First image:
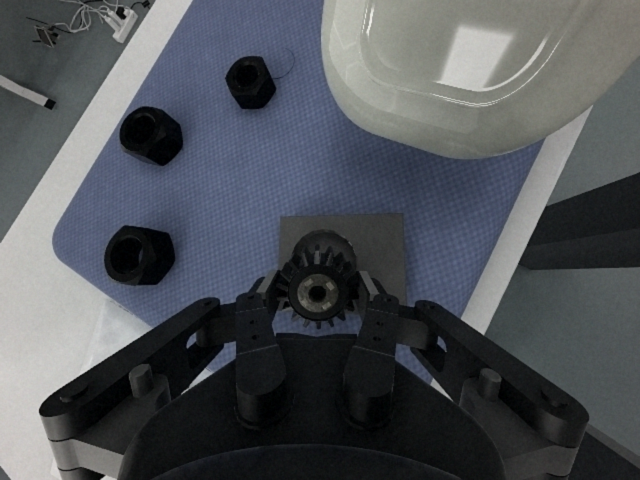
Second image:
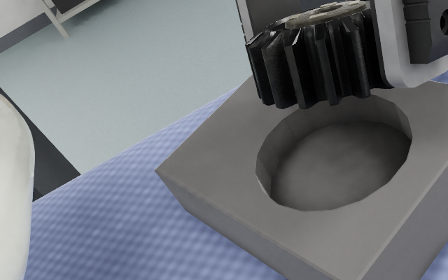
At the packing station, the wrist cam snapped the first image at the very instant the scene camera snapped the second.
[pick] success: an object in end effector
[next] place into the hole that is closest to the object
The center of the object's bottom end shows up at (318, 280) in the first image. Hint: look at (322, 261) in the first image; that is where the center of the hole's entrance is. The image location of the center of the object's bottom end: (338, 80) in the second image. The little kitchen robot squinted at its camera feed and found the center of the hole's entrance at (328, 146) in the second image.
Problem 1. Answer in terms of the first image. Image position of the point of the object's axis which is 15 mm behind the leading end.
(317, 289)
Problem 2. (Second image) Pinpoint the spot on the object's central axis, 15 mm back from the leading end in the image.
(328, 34)
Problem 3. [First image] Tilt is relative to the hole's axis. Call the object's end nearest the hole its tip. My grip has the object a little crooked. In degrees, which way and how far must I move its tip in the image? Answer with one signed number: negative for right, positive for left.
-9.2°
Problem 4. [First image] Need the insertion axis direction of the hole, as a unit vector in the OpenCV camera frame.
[0.17, 0.15, 0.97]
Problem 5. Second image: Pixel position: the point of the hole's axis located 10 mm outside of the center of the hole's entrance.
(319, 125)
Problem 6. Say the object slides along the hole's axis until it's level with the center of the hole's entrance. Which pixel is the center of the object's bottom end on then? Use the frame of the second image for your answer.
(353, 119)
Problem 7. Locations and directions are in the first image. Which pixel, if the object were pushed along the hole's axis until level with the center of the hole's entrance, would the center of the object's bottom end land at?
(322, 279)
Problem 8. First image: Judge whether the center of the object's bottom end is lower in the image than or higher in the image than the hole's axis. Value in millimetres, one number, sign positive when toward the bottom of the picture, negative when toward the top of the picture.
13.8
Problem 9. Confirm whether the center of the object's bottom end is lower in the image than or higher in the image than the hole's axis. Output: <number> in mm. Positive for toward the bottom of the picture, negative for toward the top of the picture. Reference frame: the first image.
13.8
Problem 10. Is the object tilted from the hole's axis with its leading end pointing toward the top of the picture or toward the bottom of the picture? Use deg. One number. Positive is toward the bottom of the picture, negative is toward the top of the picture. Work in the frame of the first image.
-19.9
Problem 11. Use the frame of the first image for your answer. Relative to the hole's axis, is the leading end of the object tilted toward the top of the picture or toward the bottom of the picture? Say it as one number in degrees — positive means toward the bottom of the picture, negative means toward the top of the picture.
-19.9
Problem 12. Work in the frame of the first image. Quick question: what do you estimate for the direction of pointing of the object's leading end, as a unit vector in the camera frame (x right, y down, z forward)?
[0.00, -0.19, 0.98]
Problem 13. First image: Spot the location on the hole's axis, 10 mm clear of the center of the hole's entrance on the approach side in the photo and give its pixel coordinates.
(320, 261)
